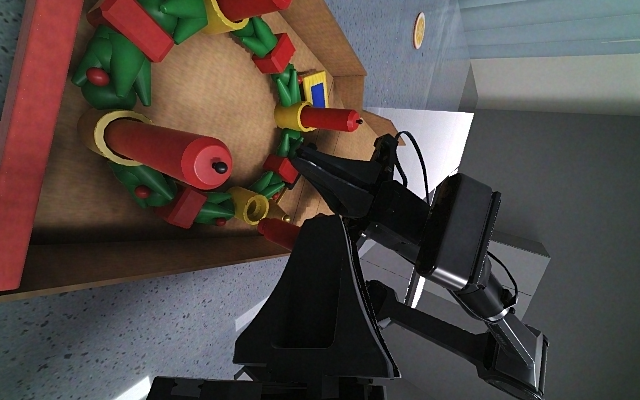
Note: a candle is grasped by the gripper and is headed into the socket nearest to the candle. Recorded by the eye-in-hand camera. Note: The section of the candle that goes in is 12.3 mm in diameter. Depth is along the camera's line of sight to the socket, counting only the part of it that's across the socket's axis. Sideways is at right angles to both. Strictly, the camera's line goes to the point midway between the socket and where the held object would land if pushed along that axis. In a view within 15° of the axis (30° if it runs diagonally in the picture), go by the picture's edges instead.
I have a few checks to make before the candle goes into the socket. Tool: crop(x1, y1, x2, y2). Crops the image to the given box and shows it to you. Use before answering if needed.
crop(220, 170, 320, 270)
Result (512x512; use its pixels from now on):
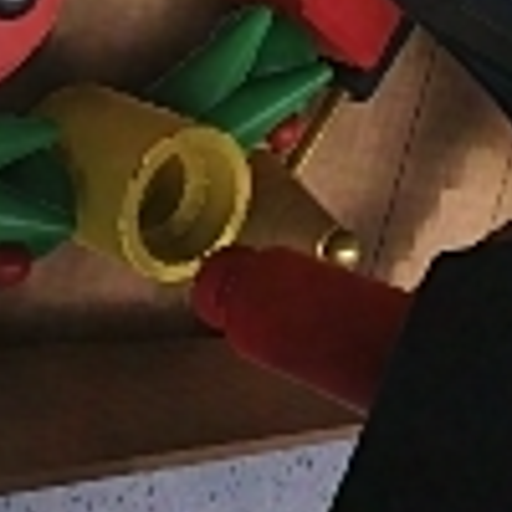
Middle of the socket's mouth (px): (189, 204)

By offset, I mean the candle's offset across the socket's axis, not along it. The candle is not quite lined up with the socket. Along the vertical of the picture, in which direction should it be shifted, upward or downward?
Upward

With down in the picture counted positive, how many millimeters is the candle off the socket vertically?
8.2 mm
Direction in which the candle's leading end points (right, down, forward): [-0.77, -0.20, 0.60]

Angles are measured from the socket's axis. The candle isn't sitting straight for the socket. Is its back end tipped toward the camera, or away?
Toward

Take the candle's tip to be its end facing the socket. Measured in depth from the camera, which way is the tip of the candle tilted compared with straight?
Away from the camera
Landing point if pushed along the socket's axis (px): (165, 255)
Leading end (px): (223, 282)
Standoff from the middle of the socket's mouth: 12.6 mm

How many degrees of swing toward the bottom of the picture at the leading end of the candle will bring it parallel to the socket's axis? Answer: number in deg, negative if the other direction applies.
-2
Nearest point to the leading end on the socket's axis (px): (248, 230)
